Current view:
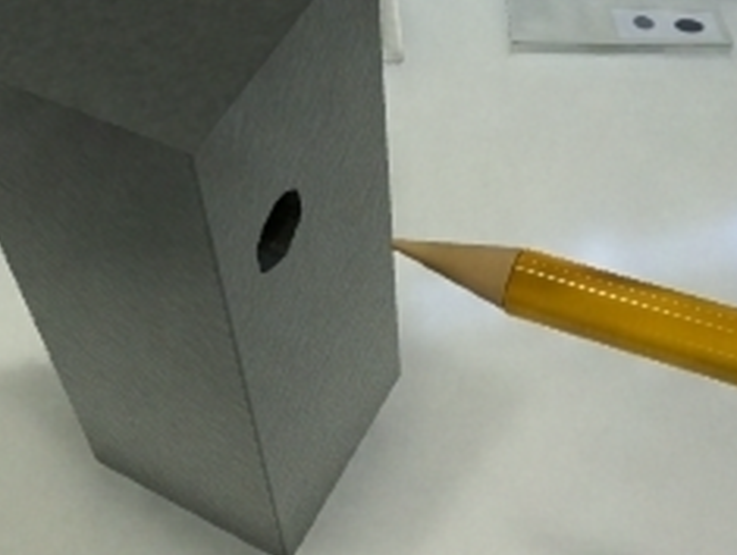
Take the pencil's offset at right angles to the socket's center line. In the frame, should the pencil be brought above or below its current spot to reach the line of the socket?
Below
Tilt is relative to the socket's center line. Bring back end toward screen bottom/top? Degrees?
Toward screen bottom, 4°
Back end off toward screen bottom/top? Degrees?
Toward screen top, 4°
